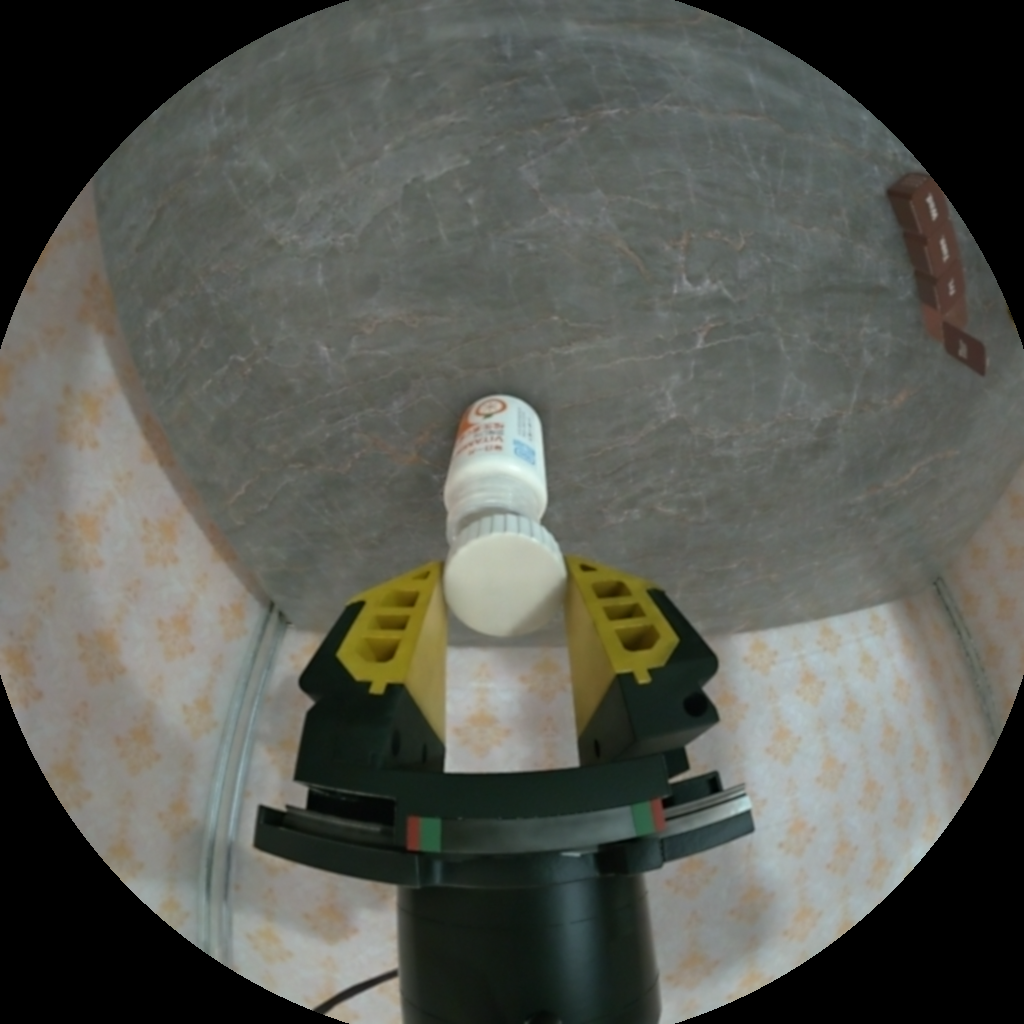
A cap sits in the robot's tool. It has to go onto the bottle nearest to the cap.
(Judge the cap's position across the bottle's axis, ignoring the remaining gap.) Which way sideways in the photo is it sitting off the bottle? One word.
right

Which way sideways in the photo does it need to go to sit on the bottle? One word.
left

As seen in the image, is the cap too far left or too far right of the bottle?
Too far right

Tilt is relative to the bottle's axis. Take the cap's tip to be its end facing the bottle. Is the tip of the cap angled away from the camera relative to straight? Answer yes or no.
yes

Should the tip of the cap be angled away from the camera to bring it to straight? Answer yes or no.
no

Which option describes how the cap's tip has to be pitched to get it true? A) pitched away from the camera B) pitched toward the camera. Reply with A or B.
B
